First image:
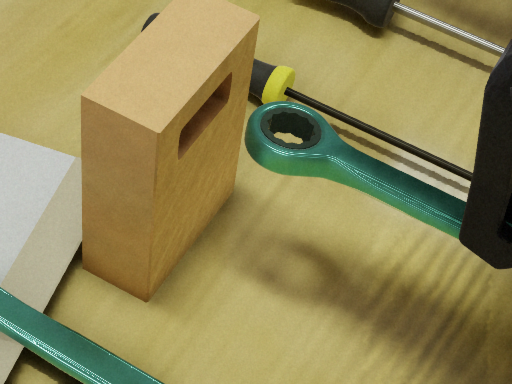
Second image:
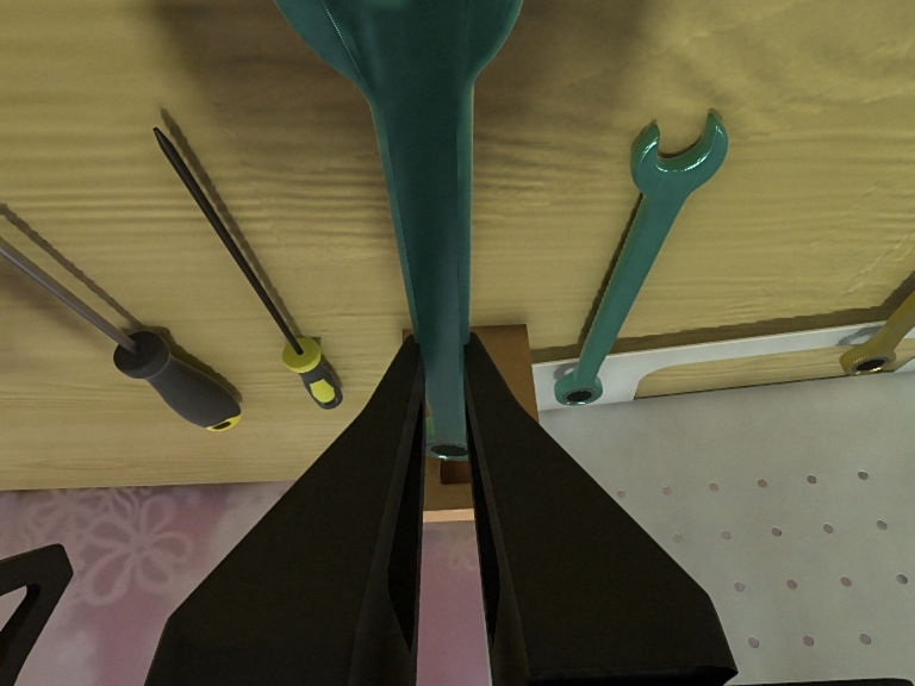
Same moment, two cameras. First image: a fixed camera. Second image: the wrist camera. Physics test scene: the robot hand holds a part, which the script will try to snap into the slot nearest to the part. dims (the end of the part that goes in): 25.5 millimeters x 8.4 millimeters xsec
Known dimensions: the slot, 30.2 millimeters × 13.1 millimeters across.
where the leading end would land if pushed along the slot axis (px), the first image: [220, 105]
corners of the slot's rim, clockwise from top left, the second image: [438, 451], [513, 448], [517, 481], [438, 484]
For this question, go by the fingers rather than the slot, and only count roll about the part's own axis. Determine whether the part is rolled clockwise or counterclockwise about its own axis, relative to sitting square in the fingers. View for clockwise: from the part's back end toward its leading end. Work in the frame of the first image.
clockwise
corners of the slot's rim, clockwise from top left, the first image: [233, 69], [229, 100], [176, 162], [179, 131]
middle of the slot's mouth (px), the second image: [476, 466]
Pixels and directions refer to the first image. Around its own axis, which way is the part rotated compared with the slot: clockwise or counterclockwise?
clockwise
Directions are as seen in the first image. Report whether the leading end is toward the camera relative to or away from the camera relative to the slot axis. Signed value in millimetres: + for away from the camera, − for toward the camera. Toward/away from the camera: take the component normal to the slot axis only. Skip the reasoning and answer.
9.4
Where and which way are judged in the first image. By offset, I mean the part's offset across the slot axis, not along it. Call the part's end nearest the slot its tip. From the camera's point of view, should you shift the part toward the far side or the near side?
The near side
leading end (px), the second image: [451, 449]
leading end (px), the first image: [250, 119]
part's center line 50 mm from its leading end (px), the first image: [403, 193]
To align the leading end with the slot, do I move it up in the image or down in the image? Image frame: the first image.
down
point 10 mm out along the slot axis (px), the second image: [477, 459]
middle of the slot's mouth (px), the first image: [205, 115]
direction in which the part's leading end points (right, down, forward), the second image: [0.01, 0.48, 0.88]
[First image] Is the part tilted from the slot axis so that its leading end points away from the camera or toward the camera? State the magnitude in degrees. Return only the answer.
0°
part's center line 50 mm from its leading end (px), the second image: [447, 400]
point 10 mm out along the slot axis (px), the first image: [235, 129]
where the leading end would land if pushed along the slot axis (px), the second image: [452, 457]
